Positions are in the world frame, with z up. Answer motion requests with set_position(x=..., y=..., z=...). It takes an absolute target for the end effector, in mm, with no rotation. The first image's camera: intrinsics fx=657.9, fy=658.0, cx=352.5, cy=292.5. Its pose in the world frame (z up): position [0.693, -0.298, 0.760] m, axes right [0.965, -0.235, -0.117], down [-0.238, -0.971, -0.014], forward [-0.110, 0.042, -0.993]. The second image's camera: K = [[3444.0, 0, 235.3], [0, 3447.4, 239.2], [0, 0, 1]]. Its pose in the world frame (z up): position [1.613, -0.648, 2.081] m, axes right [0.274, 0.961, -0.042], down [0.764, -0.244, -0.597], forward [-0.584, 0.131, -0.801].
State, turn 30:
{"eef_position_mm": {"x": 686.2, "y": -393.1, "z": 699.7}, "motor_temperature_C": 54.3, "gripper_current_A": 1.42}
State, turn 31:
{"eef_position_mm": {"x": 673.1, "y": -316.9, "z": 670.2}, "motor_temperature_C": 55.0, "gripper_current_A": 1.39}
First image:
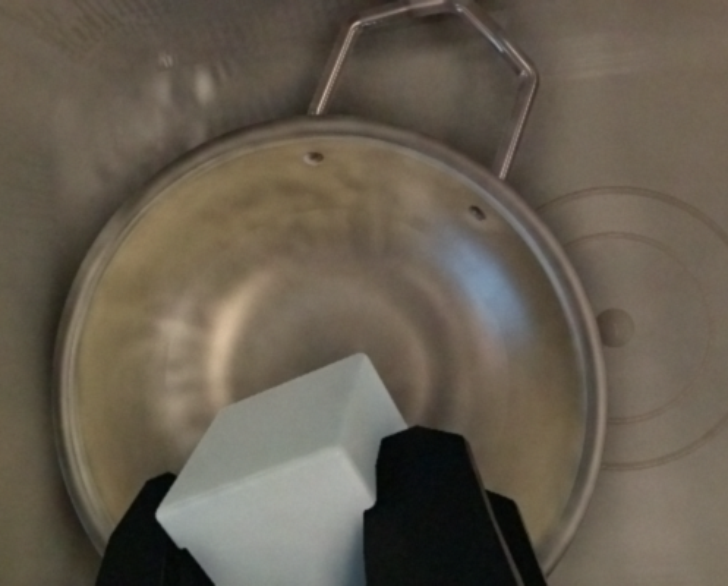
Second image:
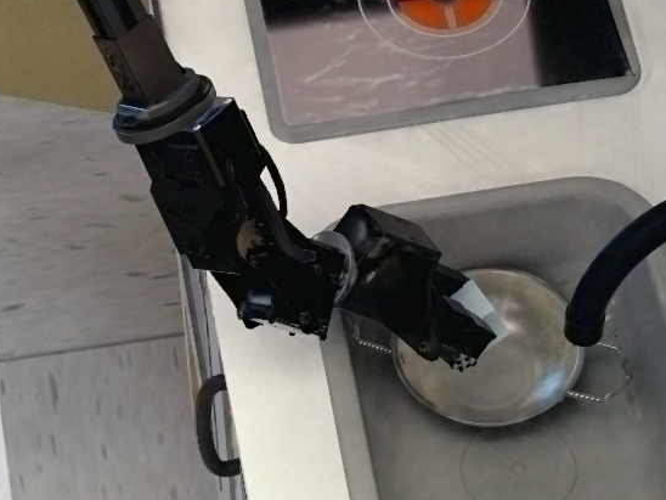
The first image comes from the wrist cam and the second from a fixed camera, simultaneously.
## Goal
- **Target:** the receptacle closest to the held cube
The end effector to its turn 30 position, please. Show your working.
Now at {"x": 673.1, "y": -316.9, "z": 670.2}
Move by {"x": 13.1, "y": -76.2, "z": 29.5}
x: 673.1 + 13.1 = 686.2
y: -316.9 - 76.2 = -393.1
z: 670.2 + 29.5 = 699.7
Answer: set_position(x=686.2, y=-393.1, z=699.7)
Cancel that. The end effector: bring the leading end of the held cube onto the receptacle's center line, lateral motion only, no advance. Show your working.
Now at {"x": 673.1, "y": -316.9, "z": 670.2}
Move by {"x": -4.5, "y": 5.3, "z": 0.0}
x: 673.1 - 4.5 = 668.6
y: -316.9 + 5.3 = -311.6
z: 670.2 + 0.0 = 670.2
Answer: set_position(x=668.6, y=-311.6, z=670.2)
